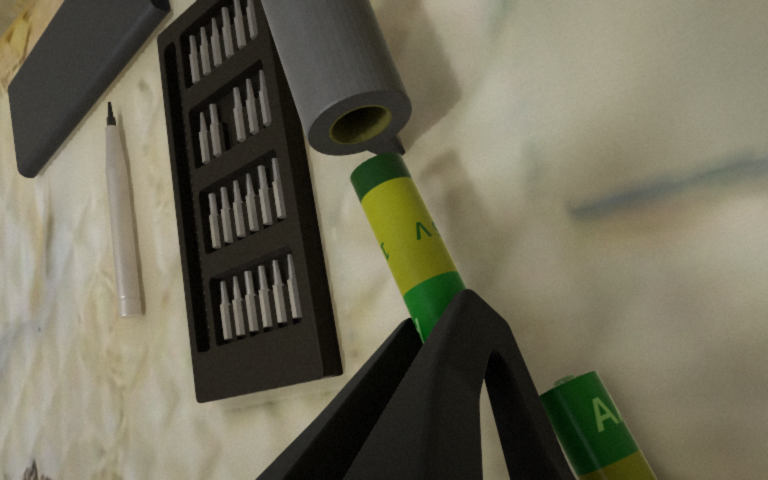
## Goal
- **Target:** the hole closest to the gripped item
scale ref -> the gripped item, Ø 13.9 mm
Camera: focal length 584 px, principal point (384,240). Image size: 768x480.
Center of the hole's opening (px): (360,125)
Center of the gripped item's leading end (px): (376,168)
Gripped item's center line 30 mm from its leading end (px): (427,277)
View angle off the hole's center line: 60°
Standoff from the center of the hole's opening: 11.3 mm
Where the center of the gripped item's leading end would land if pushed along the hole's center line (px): (362,130)
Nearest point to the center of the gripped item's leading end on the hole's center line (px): (375,164)

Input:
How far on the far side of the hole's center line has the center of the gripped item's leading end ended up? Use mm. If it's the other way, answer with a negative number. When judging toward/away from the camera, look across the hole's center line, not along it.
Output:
2.3
